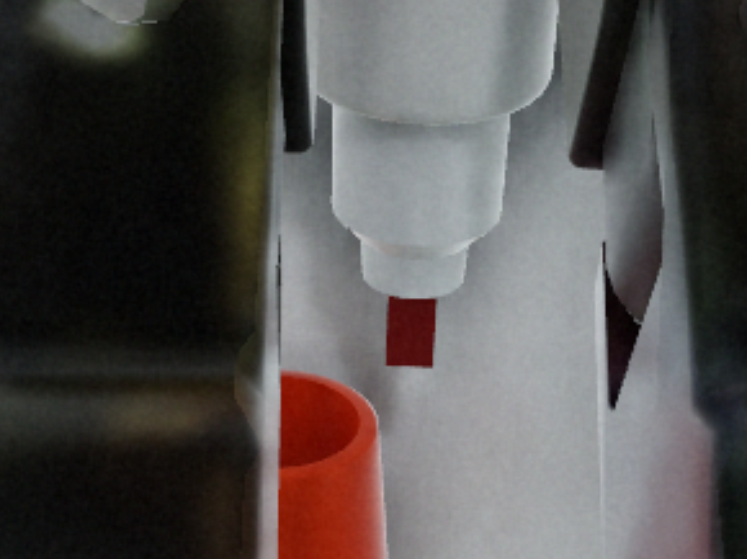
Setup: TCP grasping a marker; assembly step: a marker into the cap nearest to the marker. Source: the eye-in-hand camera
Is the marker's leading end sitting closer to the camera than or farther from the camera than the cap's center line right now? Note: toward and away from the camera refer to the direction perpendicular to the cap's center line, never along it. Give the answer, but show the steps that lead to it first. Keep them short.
Leading end at (409, 355), cap at (273, 420)
Gap along the axis ≈ 7.0 mm
Pushed straight in, it lands at (405, 443)
Its miss has a component of 19.6 px closer to the camera
Scale that way ≈ 7.76 px/mm
Offset = 19.6 / 7.76 = 2.5 mm
=> Closer
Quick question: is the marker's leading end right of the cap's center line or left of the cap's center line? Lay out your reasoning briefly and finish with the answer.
Leading end at (409, 355), cap at (273, 420)
Gap along the axis ≈ 7.0 mm
Pushed straight in, it lands at (405, 443)
Its miss has a component of 132.3 px right
Scale that way ≈ 14.36 px/mm
Offset = 132.3 / 14.36 = 9.2 mm
=> Right
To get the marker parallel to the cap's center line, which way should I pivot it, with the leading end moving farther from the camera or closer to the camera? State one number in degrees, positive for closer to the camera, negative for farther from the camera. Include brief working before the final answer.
If it were straight, the marker would be seen about 60° from end-on
It's seen about 60° from end-on
Its rear end leans 60 - 60 = 0°
=> 0
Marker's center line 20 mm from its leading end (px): (423, 82)
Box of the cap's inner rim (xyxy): [187, 377, 359, 468]
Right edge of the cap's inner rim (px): (359, 422)
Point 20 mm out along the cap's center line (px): (277, 161)
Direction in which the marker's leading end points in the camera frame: [-0.04, 0.92, 0.39]
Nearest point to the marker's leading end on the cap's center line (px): (274, 333)
